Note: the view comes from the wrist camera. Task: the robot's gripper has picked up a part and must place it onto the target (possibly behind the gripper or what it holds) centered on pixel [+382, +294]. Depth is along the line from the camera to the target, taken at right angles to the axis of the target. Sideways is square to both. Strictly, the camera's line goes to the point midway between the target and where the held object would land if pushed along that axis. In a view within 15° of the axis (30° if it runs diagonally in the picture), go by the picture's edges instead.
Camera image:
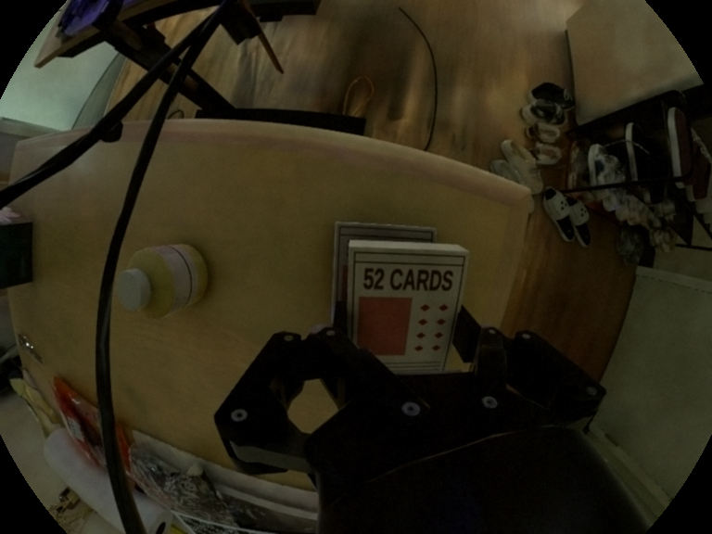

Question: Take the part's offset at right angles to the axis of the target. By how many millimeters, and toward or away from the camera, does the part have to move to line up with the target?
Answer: 12.8 mm toward the camera.
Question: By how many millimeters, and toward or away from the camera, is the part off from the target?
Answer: 12.8 mm away from the camera.
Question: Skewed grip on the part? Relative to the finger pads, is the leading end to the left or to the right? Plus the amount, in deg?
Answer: 0 degrees
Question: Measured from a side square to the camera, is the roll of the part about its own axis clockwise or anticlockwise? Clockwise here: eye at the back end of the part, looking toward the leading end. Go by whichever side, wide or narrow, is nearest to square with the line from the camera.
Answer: clockwise
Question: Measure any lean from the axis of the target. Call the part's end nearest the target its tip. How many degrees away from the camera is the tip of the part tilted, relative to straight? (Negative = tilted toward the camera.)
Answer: -8°
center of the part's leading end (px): [399, 312]
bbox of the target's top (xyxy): [330, 221, 437, 358]
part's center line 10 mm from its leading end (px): [402, 320]
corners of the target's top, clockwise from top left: [334, 221], [437, 227], [423, 358], [330, 355]
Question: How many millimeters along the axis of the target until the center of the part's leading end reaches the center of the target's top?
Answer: Unclear when looking along the axis: roughly 0 to 17 mm. A look from the side would settle it.
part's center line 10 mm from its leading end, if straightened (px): [401, 317]
